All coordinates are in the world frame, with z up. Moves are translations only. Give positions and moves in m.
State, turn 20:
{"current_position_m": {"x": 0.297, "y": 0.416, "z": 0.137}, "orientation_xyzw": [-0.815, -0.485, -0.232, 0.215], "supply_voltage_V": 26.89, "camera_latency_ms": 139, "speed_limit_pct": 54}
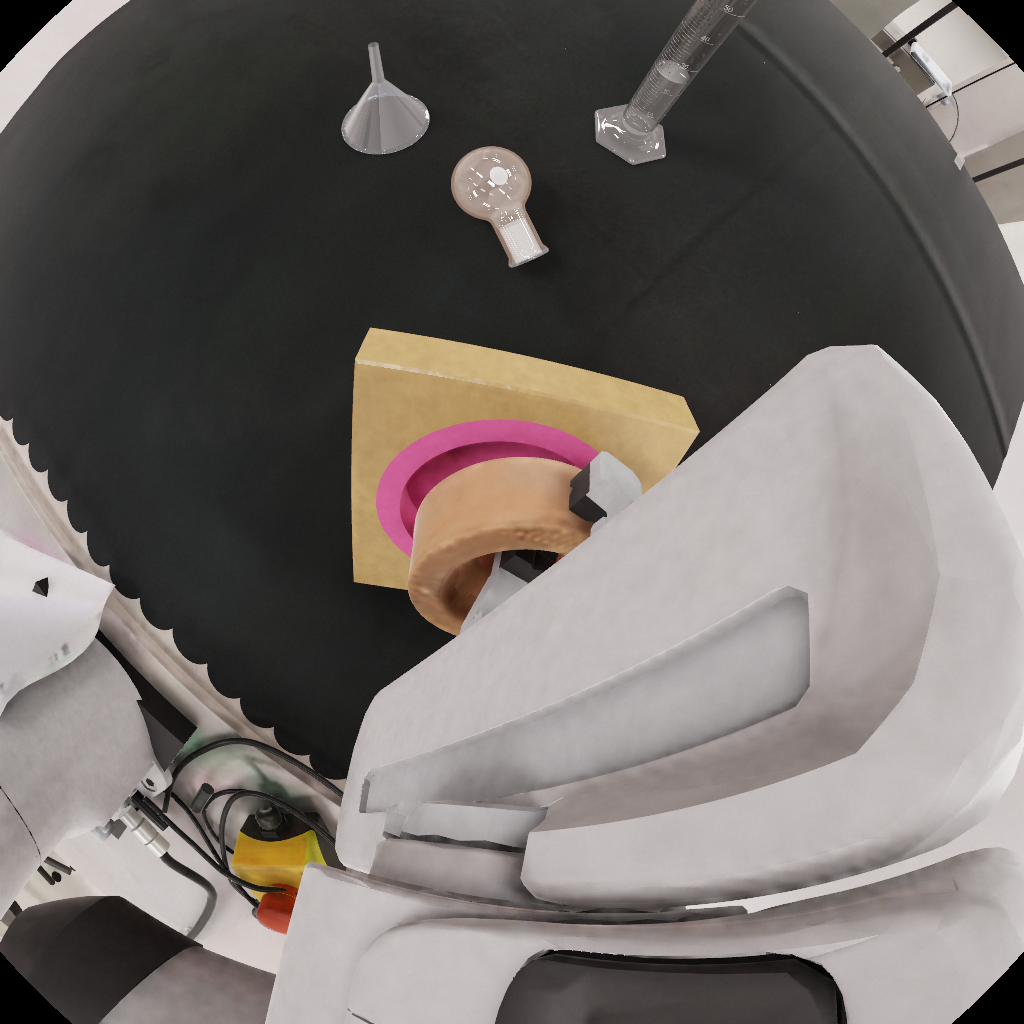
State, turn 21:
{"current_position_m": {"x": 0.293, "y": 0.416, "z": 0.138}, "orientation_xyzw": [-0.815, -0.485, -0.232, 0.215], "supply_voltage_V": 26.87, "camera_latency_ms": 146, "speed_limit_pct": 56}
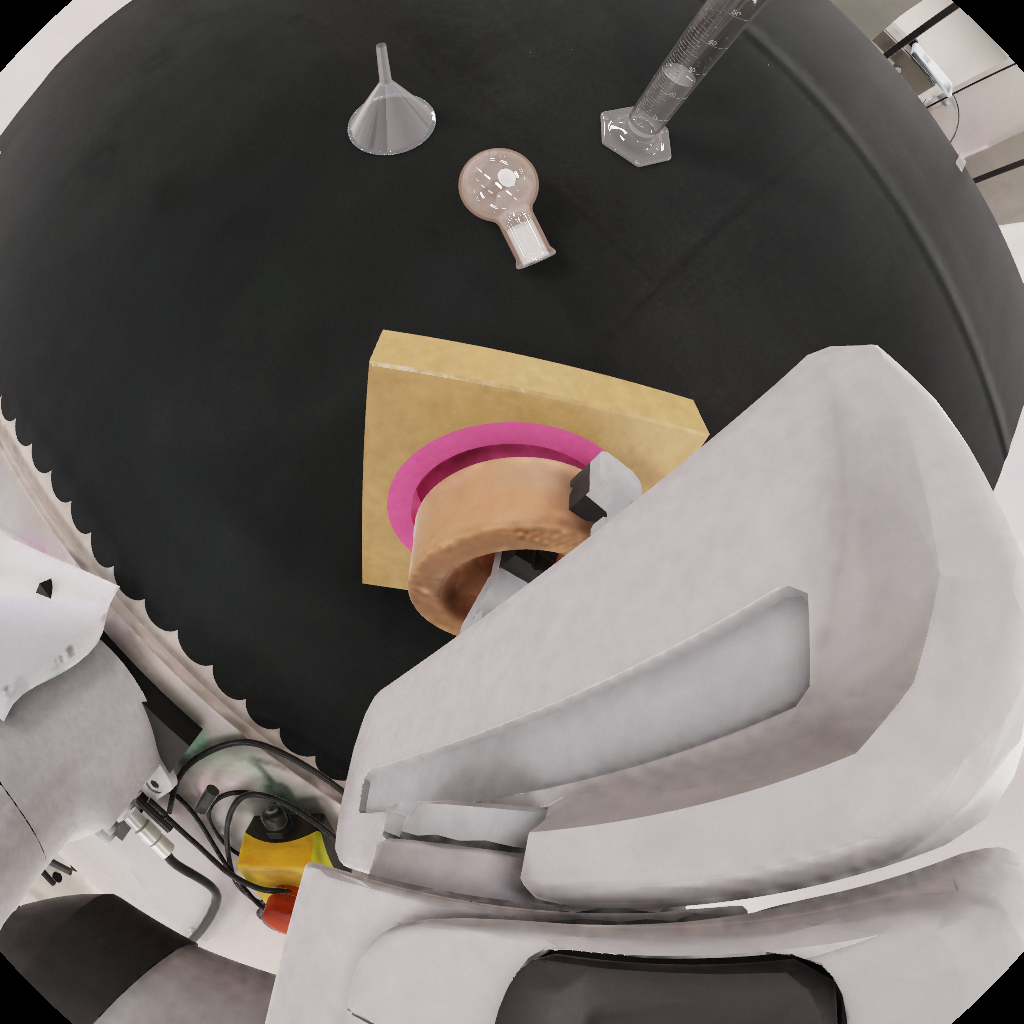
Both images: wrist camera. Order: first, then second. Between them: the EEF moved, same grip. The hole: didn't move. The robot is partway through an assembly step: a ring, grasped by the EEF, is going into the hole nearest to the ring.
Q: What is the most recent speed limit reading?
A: 56%

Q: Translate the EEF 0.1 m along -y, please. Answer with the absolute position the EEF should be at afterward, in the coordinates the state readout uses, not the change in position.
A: {"x": 0.293, "y": 0.316, "z": 0.138}
